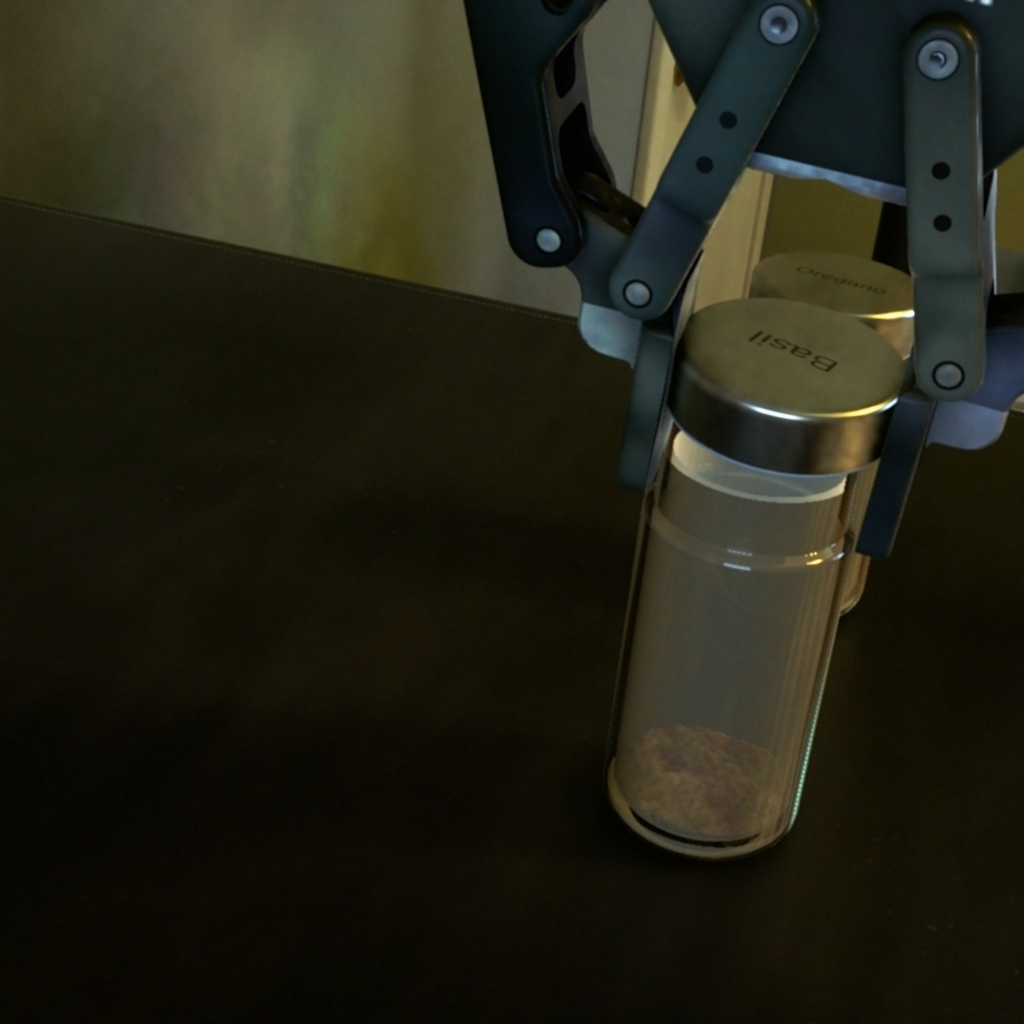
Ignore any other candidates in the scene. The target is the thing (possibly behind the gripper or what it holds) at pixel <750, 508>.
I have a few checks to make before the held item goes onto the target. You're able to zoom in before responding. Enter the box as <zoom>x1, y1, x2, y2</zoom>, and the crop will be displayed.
<zoom>470, 230, 930, 690</zoom>
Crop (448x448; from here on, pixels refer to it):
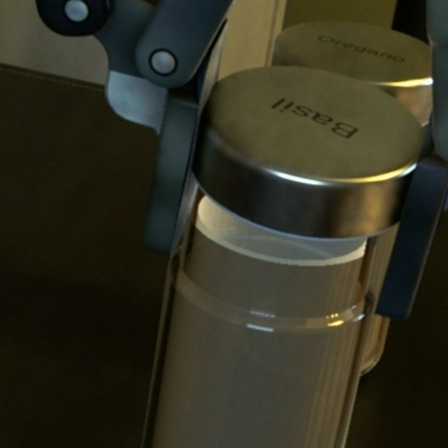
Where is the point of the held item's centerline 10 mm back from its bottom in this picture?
(310, 135)
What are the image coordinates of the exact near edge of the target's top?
(264, 319)
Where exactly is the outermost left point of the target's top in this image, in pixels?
(172, 252)
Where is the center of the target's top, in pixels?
(273, 270)
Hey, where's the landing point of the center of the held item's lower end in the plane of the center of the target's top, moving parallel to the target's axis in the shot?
(279, 294)
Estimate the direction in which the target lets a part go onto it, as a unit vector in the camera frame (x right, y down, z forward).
[-0.09, 0.87, 0.48]
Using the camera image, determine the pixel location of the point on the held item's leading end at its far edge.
(310, 125)
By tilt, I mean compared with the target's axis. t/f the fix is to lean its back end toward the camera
false
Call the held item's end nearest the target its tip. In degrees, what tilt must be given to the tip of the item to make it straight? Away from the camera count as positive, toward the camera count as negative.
-6.4°
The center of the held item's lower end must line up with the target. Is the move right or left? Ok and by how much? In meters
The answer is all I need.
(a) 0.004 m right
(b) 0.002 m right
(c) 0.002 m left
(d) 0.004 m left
c
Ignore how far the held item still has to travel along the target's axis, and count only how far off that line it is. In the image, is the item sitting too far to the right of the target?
Yes
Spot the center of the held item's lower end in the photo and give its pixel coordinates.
(300, 179)
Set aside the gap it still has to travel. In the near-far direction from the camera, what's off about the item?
It's too near the camera.
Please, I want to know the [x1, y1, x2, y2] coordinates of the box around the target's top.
[172, 224, 374, 322]
